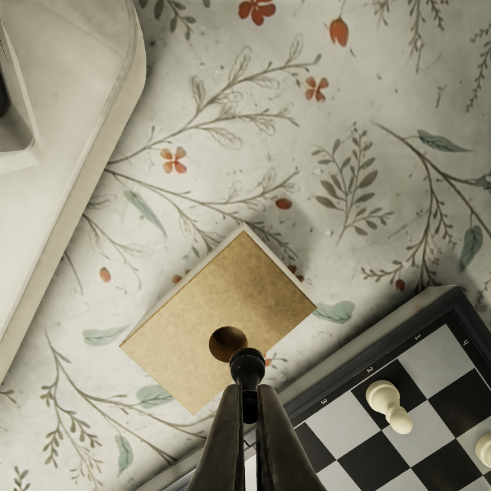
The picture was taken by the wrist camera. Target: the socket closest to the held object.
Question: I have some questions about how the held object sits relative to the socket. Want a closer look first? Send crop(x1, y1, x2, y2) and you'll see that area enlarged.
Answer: crop(180, 260, 350, 430)
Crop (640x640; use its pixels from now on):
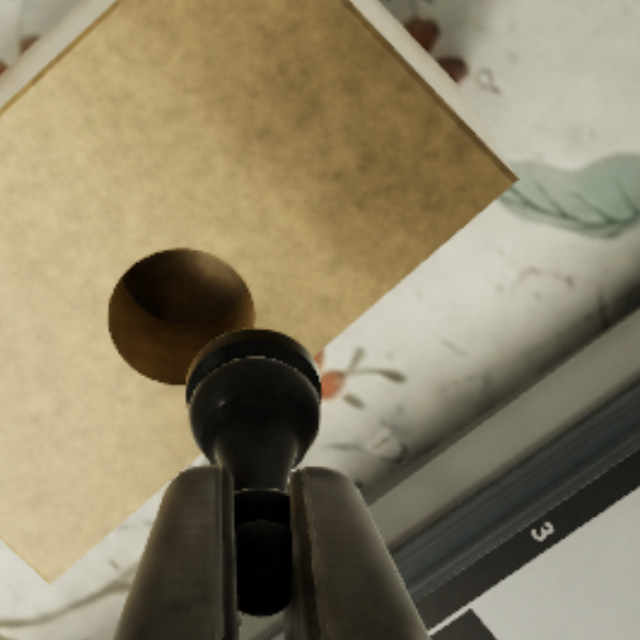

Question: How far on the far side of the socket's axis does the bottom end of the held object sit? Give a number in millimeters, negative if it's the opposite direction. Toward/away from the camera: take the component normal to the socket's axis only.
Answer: -5.4

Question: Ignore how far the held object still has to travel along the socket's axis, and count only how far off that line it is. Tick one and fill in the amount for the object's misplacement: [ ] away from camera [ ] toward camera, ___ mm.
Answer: Toward camera, 5.4 mm

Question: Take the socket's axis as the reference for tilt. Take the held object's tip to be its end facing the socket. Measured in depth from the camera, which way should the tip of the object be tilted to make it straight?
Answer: Away from the camera

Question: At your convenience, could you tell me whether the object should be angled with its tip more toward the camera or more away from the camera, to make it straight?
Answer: Away

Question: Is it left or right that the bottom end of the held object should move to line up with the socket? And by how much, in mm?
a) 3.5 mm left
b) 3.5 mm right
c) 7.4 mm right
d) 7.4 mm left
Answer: d

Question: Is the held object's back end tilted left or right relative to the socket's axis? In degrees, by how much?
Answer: Right, 1°
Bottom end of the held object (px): [253, 381]
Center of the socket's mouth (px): [181, 317]
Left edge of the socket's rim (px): [107, 315]
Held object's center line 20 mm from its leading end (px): [260, 560]
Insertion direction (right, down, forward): [-0.01, -0.17, 0.99]
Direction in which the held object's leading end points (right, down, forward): [-0.02, -0.33, 0.94]

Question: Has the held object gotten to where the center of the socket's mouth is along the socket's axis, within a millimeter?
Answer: No
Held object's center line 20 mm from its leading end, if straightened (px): [258, 521]
